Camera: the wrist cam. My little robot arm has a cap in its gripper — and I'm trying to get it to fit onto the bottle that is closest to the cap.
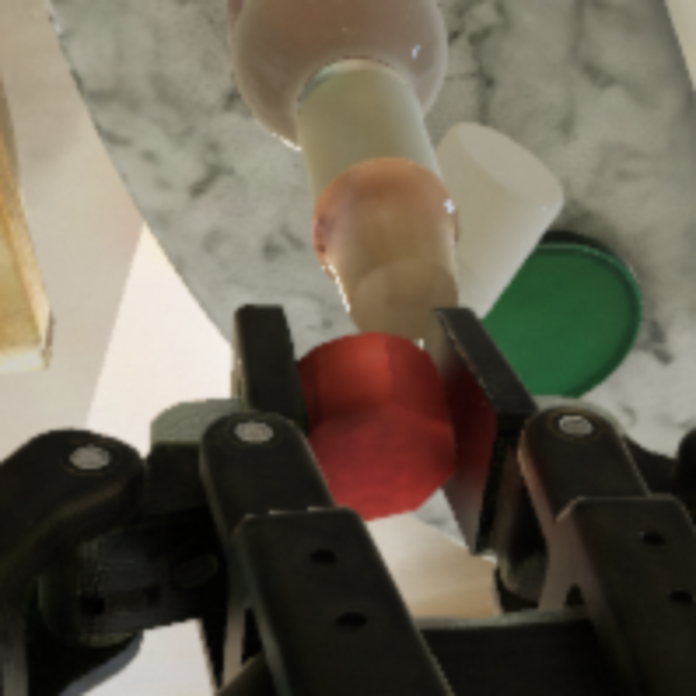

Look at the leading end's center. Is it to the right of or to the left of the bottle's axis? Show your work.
Leading end at (359, 395), bottle at (404, 303)
Gap along the axis ≈ 20.5 mm
Pushed straight on, it lands at (344, 305)
Its miss has a component of 59.3 px to the left
Scale that way ≈ 6.2 px/mm
Offset = 59.3 / 6.2 = 9.6 mm
Answer: left
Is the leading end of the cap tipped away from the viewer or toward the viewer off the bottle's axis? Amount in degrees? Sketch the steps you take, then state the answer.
If it were straight, the cap would be seen about 45° from end-on
It's seen about 45° from end-on
Its tail end leans 45 - 45 = 0°
Answer: 0°
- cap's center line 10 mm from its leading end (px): (368, 444)
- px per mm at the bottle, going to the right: 6.2
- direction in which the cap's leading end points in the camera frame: [0.01, -0.55, 0.84]
